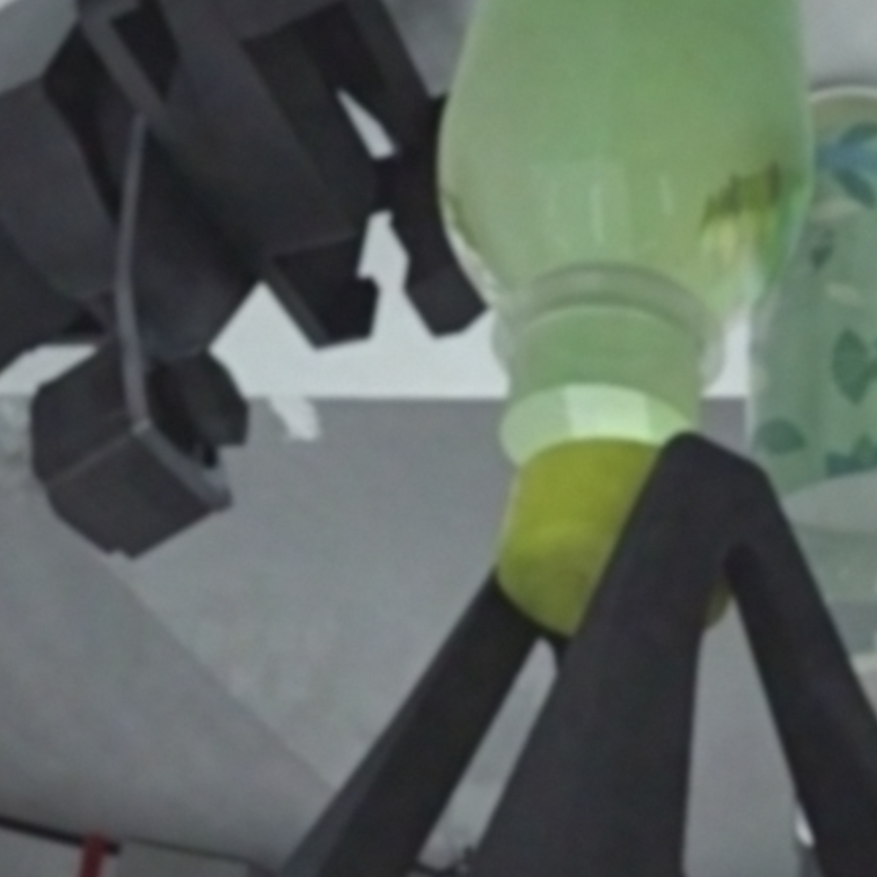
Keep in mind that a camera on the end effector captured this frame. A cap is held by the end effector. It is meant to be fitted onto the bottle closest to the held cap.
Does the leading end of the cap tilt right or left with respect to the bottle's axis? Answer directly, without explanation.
Right
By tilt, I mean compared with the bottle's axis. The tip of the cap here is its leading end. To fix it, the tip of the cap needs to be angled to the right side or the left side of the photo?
It needs to be angled to the left side.
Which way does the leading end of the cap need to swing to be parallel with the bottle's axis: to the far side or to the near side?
Near side
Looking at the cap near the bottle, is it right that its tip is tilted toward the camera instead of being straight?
No
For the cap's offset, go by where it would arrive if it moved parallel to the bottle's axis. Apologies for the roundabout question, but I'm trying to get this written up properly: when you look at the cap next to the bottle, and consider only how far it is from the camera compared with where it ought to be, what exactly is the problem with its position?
It's too far from the camera
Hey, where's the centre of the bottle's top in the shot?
x=598, y=444
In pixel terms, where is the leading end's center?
x=627, y=506
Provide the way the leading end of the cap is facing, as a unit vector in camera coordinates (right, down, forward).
[0.14, -0.74, 0.66]
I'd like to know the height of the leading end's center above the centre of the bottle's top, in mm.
5.8 mm
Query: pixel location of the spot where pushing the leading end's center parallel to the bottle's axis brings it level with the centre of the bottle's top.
x=629, y=469
